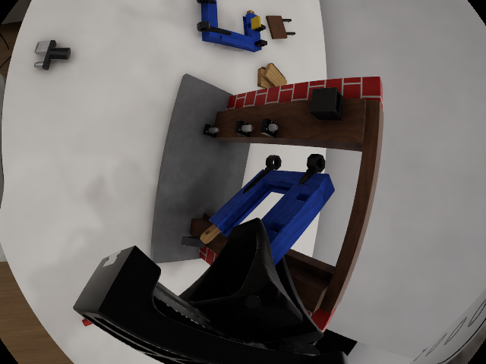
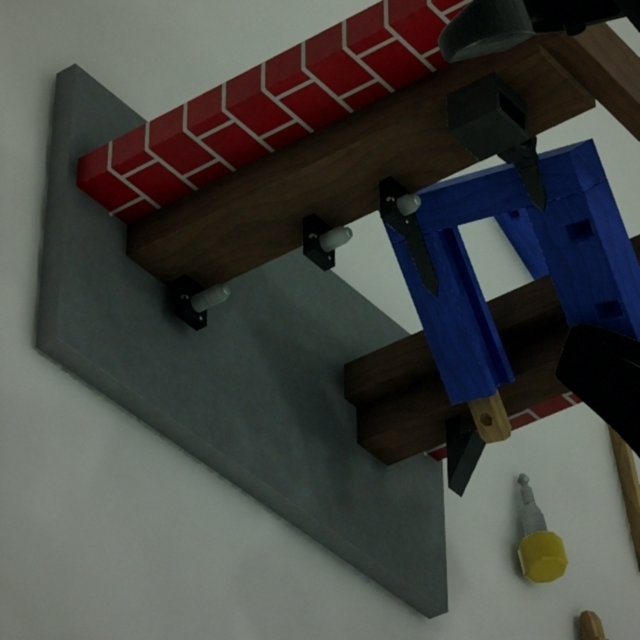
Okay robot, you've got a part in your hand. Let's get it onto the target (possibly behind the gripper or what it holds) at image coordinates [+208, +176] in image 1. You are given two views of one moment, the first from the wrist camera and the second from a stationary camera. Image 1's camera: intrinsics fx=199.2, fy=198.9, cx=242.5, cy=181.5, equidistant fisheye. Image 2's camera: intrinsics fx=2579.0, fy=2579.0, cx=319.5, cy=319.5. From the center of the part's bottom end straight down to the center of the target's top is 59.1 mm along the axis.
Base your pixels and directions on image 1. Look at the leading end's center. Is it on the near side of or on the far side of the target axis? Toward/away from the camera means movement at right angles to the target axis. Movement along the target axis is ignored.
Far side
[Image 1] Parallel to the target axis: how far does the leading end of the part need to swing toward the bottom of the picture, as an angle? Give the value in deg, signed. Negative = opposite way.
-1
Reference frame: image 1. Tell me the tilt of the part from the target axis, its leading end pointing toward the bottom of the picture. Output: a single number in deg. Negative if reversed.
1
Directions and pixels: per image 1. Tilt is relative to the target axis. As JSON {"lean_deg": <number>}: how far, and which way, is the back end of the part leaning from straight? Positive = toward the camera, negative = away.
{"lean_deg": 14}
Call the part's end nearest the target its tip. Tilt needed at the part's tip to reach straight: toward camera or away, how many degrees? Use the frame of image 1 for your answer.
Toward, 14°
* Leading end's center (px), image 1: (241, 199)
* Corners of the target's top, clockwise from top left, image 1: (186, 72), (257, 107), (228, 254), (152, 264)
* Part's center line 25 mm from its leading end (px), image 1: (255, 203)
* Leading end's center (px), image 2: (426, 298)
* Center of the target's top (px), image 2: (269, 347)
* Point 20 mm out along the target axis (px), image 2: (314, 327)
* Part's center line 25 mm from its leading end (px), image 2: (482, 284)
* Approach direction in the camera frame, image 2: [-0.80, 0.36, 0.48]
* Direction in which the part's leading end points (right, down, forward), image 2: [-0.74, 0.19, 0.64]
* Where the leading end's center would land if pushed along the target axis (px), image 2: (291, 359)
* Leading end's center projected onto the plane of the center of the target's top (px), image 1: (207, 187)
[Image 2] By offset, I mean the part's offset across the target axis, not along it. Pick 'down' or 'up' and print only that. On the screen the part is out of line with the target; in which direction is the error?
down
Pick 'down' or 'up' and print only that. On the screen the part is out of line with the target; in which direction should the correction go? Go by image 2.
up
